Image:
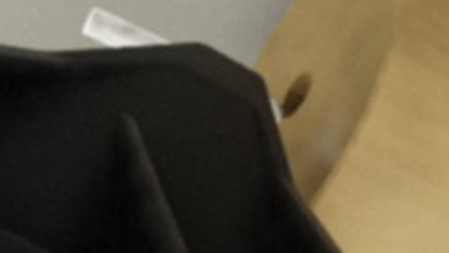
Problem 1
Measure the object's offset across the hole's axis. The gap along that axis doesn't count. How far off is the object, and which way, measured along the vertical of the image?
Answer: 4.5 mm toward the bottom

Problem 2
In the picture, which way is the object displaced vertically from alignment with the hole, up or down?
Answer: Down

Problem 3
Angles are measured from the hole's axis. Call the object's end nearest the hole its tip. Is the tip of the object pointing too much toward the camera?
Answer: No

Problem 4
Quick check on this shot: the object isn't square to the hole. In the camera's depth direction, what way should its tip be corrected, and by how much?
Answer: Toward the camera, 3°

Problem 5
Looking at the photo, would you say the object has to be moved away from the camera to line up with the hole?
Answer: Yes
